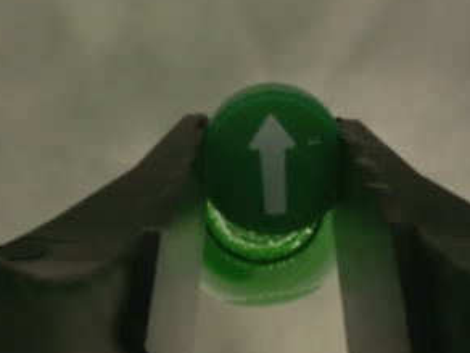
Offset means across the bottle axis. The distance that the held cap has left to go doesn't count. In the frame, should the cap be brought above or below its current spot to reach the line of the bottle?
Below
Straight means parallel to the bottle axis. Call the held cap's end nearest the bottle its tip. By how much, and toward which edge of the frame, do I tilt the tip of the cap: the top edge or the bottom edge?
20.2° toward the bottom edge
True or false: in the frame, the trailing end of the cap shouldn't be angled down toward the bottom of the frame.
True
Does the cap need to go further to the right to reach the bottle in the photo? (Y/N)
N
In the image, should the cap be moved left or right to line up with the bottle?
Left
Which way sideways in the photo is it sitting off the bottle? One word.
right
